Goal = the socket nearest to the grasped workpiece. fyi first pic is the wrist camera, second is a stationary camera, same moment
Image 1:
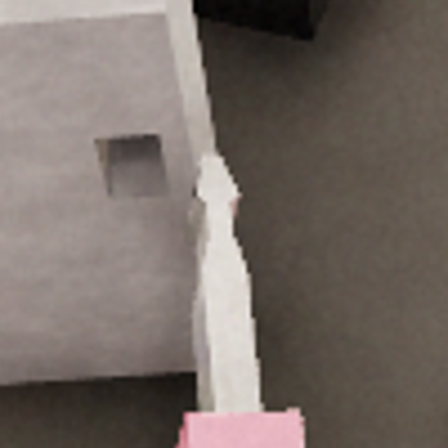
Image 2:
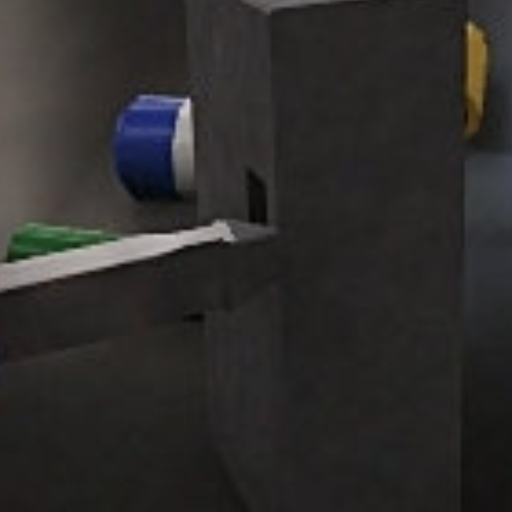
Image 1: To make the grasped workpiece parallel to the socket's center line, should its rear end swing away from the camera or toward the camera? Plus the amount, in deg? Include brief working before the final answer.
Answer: Leading end at x=207, y=170
30 mm back along its center line: x=228, y=401
If it were straight, that would be at x=212, y=399
The difference has a component of 2.3 px away from the camera
At about 4.44 px/mm, that's 2.3 / 4.44 = 0.5 mm
Its rear end leans asin(0.5 / 30) = 1° that way, so its leading end points toward the camera
=> Toward, 1°
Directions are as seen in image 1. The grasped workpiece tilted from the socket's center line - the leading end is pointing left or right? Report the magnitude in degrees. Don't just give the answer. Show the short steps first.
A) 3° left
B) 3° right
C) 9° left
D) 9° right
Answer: Leading end at x=207, y=170
30 mm back along its center line: x=228, y=401
If it were straight, that would be at x=212, y=399
The difference has a component of 16.3 px right
At about 9.31 px/mm, that's 16.3 / 9.31 = 1.8 mm
Its rear end leans asin(1.8 / 30) = 3° that way, so its leading end points left
=> A
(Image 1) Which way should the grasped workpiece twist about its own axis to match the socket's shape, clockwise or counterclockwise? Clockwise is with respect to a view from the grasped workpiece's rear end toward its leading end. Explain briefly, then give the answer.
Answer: Across its leading end, its midline runs from x=196, y=170 to x=218, y=170
Matched to the socket, that would run from x=196, y=171 to x=218, y=168
So it's rolled about 13° clockwise
=> Counterclockwise
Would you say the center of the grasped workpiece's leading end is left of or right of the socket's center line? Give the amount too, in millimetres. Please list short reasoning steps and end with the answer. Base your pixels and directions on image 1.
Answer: Leading end at x=207, y=170, socket at x=133, y=167
Gap along the axis ≈ 0.5 mm
Pushed straight in, it lands at x=207, y=166
Its miss has a component of 73.9 px right
Scale that way ≈ 8.69 px/mm
Offset = 73.9 / 8.69 = 8.5 mm
=> Right, 8.5 mm
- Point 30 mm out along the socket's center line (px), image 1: x=133, y=396
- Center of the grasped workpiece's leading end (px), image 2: x=277, y=254
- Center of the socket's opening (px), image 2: x=257, y=220
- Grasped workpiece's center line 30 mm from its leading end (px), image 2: x=26, y=309
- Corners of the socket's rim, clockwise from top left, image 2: x=246, y=164, x=265, y=183, x=269, y=278, x=250, y=255
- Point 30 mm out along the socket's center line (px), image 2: x=16, y=259
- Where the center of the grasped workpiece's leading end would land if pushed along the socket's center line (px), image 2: x=282, y=253
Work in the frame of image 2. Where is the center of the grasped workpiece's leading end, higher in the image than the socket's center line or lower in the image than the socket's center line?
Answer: Lower
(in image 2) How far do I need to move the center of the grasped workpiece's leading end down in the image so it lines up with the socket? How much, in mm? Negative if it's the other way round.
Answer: -4.3
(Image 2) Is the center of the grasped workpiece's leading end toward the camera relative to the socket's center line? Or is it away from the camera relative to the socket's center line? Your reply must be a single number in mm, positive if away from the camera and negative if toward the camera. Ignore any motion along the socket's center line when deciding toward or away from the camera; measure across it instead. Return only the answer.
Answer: -7.3
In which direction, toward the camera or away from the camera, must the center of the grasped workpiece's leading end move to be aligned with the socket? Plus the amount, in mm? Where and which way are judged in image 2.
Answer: Away, 7.3 mm
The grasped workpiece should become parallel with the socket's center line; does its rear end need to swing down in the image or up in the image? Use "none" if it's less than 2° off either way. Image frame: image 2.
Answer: Up
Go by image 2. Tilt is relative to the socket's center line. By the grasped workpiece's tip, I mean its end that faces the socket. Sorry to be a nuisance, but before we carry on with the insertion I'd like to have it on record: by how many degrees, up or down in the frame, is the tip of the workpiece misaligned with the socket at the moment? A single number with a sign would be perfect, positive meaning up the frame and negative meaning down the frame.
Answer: +3°
